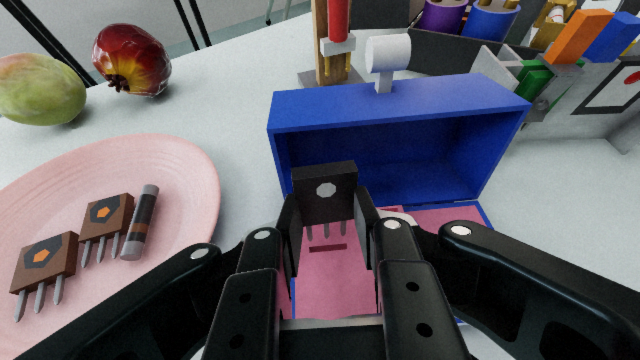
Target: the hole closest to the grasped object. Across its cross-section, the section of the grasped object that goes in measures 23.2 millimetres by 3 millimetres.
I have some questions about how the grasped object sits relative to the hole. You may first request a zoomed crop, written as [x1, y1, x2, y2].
[240, 150, 390, 300]
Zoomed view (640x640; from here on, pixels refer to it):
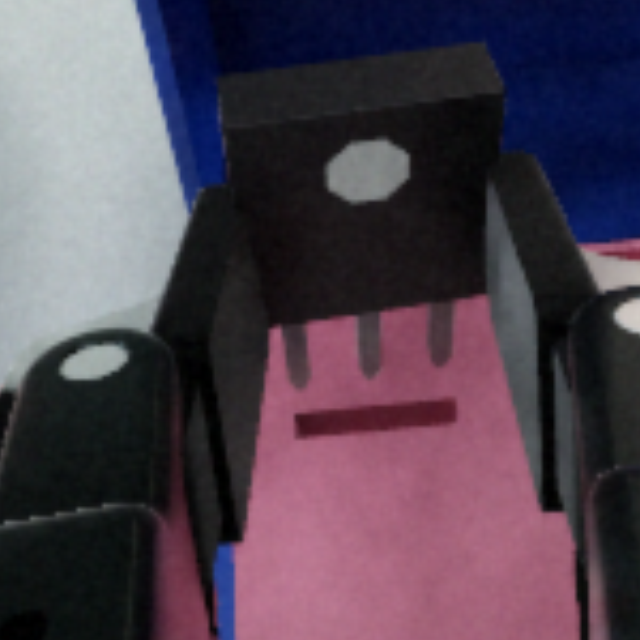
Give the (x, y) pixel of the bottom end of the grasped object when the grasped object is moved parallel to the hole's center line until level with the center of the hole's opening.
(372, 410)
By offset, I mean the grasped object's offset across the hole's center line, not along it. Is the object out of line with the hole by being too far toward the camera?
No
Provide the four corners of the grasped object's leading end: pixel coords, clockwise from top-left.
(293, 383), (443, 359), (446, 370), (295, 394)
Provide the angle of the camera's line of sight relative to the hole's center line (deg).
20.8
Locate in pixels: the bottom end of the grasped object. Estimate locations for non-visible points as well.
(370, 376)
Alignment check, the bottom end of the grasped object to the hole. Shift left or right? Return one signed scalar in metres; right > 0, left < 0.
0.0004
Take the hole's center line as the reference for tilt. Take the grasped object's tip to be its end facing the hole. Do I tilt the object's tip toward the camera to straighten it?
No.
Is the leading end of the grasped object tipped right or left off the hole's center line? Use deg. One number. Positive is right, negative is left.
-0.9
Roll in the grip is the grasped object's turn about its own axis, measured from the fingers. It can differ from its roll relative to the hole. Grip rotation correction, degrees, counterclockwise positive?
-7.2°
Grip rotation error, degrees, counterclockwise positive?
+7.2°
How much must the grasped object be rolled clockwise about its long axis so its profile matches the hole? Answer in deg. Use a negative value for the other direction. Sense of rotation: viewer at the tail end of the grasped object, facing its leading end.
4.9
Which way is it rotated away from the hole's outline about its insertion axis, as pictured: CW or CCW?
CCW
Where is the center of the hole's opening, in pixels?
(376, 418)
